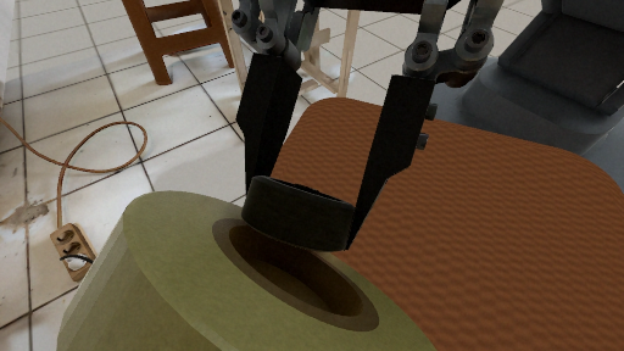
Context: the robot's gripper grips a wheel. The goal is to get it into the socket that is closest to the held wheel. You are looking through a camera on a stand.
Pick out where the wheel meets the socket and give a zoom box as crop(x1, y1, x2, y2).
crop(180, 81, 450, 351)
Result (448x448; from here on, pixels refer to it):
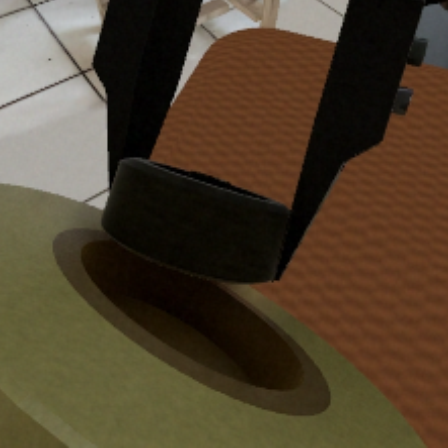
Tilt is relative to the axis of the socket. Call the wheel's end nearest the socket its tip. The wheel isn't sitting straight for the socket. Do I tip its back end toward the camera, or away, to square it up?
Away
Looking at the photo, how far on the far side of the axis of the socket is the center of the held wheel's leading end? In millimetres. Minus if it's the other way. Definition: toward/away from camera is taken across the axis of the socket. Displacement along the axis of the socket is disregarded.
17
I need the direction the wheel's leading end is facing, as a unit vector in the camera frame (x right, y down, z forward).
[-0.30, 0.95, -0.02]
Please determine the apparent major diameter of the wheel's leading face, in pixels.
168
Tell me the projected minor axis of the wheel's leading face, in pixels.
41
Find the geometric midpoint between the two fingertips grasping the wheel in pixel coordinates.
(192, 247)
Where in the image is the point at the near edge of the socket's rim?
(175, 350)
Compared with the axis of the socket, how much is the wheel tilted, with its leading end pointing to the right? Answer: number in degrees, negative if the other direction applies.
11
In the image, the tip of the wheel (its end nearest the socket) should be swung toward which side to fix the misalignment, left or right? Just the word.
left
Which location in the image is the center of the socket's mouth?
(193, 303)
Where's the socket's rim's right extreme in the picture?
(302, 367)
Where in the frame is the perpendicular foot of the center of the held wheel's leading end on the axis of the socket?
(203, 286)
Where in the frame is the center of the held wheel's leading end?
(185, 255)
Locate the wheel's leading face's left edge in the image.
(109, 229)
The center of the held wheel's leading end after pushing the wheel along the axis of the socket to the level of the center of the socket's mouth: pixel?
(178, 269)
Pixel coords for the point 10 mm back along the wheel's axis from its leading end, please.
(199, 214)
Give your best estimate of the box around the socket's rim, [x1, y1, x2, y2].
[81, 240, 304, 390]
